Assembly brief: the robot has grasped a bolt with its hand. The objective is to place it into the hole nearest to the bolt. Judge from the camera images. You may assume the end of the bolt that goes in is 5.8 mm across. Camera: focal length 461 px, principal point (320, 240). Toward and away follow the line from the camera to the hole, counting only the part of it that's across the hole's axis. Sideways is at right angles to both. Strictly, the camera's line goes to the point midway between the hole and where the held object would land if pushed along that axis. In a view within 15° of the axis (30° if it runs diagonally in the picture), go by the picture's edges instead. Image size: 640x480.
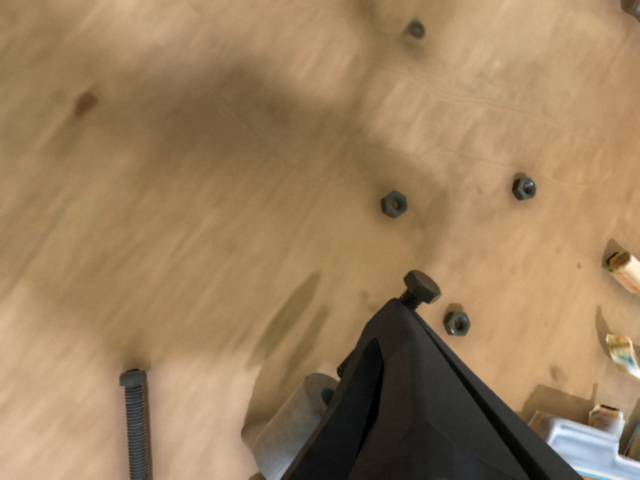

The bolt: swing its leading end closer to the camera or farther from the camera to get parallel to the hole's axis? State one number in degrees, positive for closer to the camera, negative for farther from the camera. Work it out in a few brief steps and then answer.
If it were straight, the bolt would be seen about 61° from end-on
It's seen about 57° from end-on
Its tail end leans 61 - 57 = 4° closer to the camera, so its leading end points farther from the camera
Final answer: 4
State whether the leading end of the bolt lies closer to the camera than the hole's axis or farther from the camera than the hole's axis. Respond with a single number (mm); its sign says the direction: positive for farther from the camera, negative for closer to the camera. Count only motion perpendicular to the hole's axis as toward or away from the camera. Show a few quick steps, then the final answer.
Leading end at (343, 375), hole at (333, 400)
Gap along the axis ≈ 5.0 mm
Pushed straight in, it lands at (334, 385)
Its miss has a component of 11.0 px farther from the camera
Scale that way ≈ 1.74 px/mm
Offset = 11.0 / 1.74 = 6.3 mm
Final answer: 6.3
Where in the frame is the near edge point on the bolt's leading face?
(339, 379)
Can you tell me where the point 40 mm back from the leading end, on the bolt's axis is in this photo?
(424, 284)
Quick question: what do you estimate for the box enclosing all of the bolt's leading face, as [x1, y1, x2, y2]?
[335, 367, 351, 383]
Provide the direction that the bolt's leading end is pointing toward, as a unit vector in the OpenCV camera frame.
[-0.55, 0.75, 0.38]
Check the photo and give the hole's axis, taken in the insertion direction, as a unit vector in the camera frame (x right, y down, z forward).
[-0.56, 0.77, 0.32]
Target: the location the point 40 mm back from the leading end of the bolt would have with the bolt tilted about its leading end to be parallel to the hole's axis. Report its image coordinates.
(424, 280)
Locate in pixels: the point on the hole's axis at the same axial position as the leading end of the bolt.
(342, 388)
